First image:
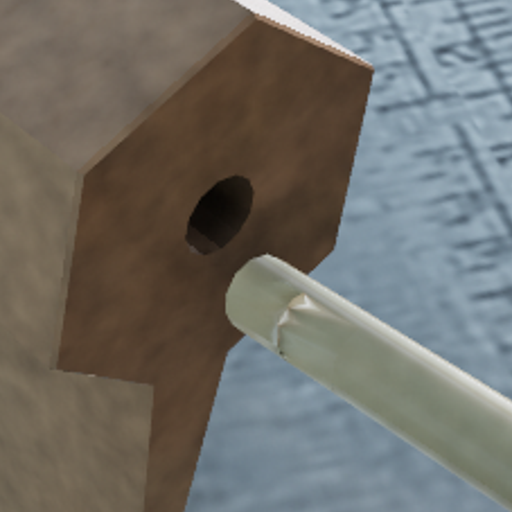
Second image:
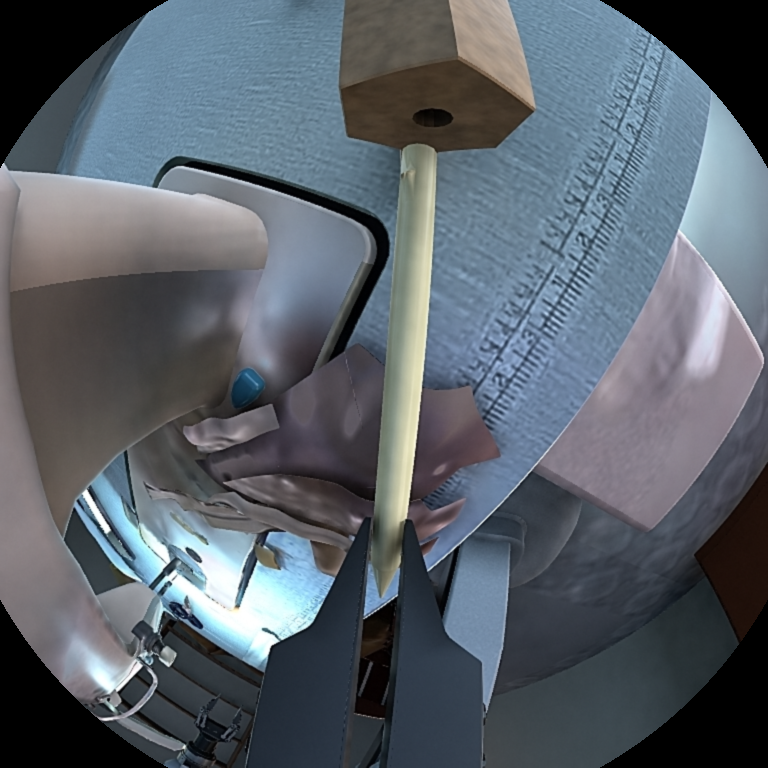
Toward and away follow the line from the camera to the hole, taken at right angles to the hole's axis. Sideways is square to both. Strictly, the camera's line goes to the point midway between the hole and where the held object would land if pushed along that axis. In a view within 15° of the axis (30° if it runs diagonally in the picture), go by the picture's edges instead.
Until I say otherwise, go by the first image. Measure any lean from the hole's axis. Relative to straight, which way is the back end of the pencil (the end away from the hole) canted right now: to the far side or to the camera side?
Camera side
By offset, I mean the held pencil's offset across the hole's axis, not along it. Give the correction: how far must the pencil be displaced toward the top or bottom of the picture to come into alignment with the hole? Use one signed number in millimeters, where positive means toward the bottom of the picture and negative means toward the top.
-4 mm
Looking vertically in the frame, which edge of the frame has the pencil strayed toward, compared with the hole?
The bottom edge
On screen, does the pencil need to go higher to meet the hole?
Yes
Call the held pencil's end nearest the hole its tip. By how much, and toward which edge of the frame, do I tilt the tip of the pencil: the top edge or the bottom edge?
4° toward the top edge
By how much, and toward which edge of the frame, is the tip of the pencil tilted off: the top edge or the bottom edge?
4° toward the bottom edge
